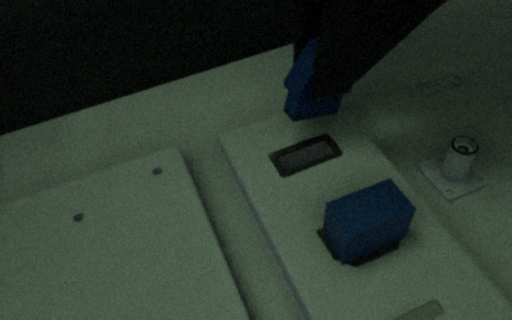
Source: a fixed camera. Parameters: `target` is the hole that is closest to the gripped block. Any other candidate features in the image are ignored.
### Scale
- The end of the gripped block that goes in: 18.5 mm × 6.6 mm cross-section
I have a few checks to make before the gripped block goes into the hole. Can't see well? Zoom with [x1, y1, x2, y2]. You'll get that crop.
[220, 60, 360, 200]
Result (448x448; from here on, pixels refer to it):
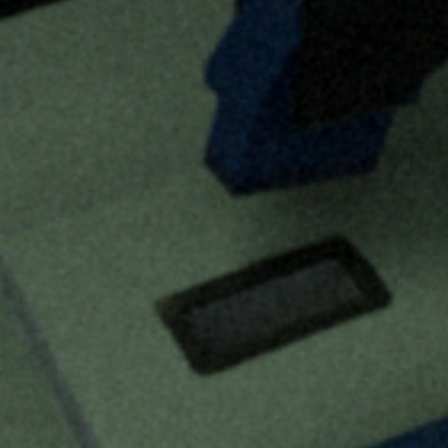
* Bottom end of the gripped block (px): x=289, y=166
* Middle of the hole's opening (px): x=274, y=302
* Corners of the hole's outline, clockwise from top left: x=180, y=308, x=335, y=251, x=367, y=295, x=209, y=355
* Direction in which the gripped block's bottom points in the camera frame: [-0.16, 0.75, 0.65]
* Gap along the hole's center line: 13.3 mm
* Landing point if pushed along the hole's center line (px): x=287, y=251
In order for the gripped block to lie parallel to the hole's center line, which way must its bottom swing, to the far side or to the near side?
Far side
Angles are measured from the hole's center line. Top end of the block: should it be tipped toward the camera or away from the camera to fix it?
toward
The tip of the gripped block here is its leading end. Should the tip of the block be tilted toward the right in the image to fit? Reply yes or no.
yes
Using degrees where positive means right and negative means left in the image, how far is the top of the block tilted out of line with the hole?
13°
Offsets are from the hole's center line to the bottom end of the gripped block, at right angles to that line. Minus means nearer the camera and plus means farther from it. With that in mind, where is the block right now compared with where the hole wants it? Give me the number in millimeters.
+7.8 mm
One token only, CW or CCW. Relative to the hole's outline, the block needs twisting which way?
CW
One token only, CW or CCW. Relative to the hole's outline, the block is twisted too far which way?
CCW
